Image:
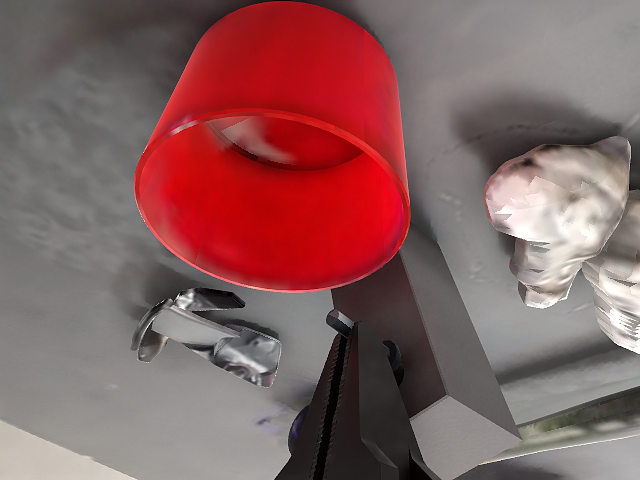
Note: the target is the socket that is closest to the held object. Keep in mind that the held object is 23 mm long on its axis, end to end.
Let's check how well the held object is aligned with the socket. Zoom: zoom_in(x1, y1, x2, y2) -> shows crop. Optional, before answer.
zoom_in(280, 260, 440, 420)
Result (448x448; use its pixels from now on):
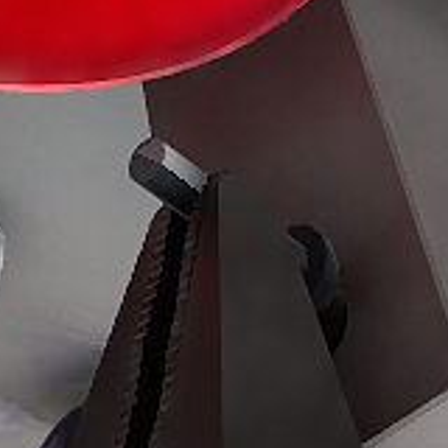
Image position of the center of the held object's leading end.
[318, 286]
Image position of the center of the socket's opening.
[310, 324]
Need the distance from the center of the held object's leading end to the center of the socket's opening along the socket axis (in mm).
1.4 mm
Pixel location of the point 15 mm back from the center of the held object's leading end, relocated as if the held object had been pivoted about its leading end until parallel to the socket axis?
[194, 210]
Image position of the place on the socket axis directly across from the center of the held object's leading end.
[299, 318]
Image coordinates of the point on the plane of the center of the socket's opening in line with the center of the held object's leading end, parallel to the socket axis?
[329, 292]
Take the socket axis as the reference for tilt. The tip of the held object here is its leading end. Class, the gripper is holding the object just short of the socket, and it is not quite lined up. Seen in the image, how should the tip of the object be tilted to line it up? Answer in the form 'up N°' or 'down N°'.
up 4°
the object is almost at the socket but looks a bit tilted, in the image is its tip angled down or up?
its tip is angled down.
